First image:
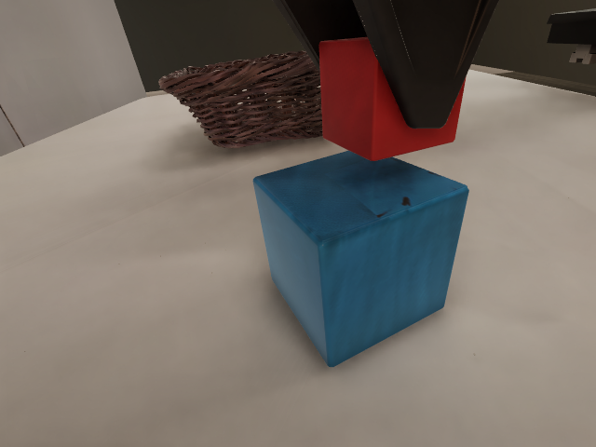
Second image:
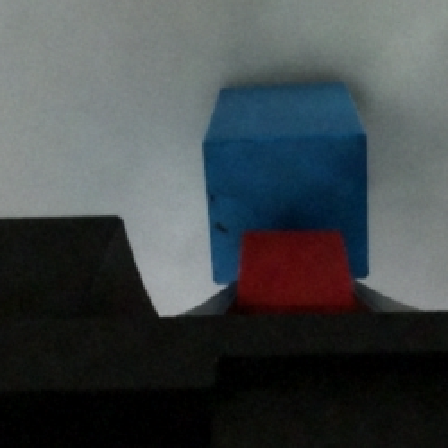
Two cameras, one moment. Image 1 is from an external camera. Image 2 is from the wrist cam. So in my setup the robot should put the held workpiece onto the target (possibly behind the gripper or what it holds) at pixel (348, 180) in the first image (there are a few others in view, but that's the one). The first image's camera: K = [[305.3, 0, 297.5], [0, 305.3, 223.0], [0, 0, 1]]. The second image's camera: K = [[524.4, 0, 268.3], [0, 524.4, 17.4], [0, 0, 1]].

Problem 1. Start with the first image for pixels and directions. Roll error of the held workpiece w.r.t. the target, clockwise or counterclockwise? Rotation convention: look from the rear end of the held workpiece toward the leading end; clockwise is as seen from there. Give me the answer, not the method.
clockwise
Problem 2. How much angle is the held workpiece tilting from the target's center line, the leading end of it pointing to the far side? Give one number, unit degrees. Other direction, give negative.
-1
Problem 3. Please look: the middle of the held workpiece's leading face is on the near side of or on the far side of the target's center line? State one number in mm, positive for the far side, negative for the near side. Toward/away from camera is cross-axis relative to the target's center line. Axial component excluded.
8.8
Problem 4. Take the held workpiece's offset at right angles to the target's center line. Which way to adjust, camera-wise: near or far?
Near.
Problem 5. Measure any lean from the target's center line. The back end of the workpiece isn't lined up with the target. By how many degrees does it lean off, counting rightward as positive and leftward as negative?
+2°
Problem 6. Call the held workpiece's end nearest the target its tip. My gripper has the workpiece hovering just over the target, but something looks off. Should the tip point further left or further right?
Further right.
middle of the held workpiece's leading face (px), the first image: [384, 140]
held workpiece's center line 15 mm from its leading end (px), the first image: [387, 89]
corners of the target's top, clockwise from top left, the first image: [250, 176], [364, 144], [472, 185], [319, 245]
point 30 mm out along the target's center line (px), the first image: [346, 77]
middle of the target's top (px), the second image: [287, 212]
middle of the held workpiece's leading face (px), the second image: [292, 274]
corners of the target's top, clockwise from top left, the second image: [200, 140], [367, 133], [370, 281], [212, 286]
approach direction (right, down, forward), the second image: [0.01, -0.19, 0.98]
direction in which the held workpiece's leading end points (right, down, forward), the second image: [0.01, -0.23, 0.97]
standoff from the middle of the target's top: 9.7 mm
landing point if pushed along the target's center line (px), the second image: [291, 253]
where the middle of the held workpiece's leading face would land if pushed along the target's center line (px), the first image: [383, 168]
